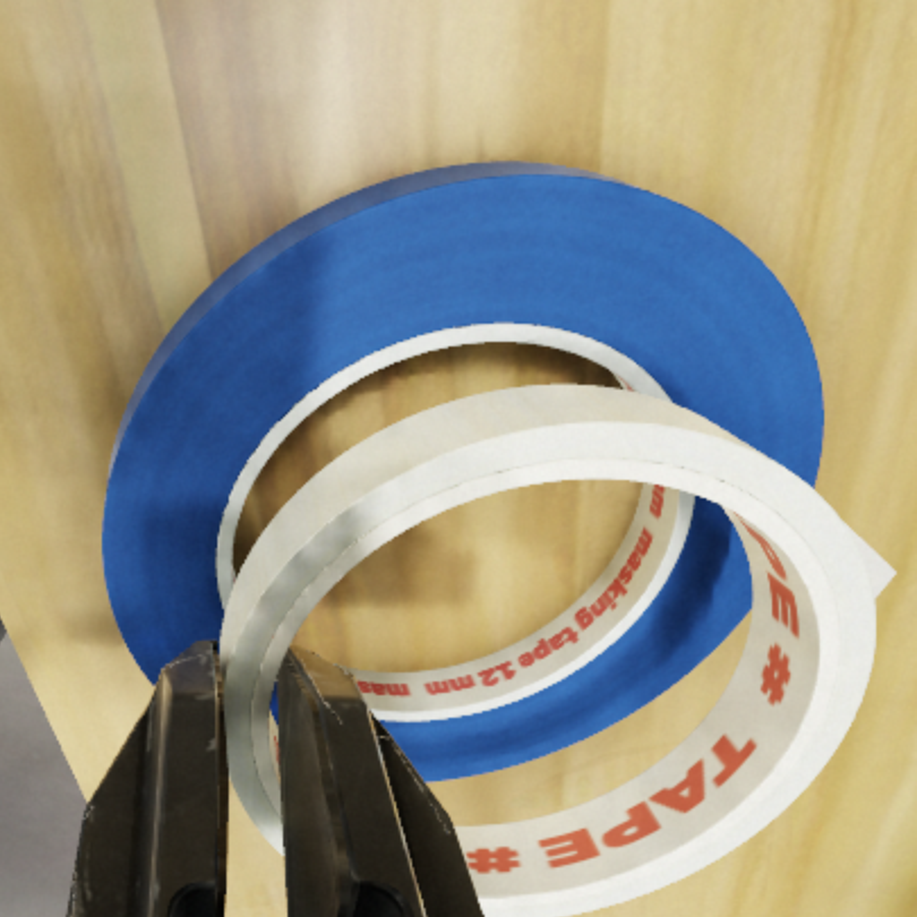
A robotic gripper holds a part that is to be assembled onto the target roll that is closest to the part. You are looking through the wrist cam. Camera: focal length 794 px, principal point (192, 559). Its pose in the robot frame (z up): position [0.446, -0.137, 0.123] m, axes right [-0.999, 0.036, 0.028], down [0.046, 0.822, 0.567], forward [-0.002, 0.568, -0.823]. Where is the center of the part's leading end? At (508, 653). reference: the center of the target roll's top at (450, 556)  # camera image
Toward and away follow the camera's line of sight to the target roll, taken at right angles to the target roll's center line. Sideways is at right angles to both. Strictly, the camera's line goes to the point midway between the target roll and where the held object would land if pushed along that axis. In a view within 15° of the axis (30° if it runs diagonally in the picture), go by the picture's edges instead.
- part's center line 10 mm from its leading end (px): (530, 693)
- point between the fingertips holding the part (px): (247, 652)
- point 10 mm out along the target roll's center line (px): (469, 592)
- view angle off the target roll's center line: 39 degrees
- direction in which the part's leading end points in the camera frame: [0.02, -0.49, 0.87]
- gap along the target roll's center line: 15.8 mm
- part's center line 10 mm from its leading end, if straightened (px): (532, 698)
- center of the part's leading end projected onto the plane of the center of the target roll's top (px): (476, 594)
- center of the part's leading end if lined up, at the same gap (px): (481, 614)
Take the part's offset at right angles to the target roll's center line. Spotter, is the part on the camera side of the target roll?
No
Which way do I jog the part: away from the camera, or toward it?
toward
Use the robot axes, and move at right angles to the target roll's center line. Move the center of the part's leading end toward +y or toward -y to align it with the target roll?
-y
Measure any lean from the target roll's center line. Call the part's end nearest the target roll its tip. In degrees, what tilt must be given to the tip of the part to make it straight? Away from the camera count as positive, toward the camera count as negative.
-6°
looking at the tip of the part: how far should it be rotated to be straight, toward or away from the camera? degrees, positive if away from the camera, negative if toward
-6°
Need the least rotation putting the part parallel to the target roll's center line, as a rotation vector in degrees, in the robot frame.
[-5, -3, 0]
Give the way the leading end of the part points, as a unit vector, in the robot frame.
[-0.05, 0.09, -0.99]
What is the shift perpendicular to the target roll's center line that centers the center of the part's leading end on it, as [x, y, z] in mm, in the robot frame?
[5.8, -8.3, 0.0]
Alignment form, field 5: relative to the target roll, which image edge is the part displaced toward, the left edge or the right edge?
Right edge
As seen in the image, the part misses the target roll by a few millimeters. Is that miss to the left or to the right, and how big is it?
To the right, 0.9 mm
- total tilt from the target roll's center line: 6 degrees
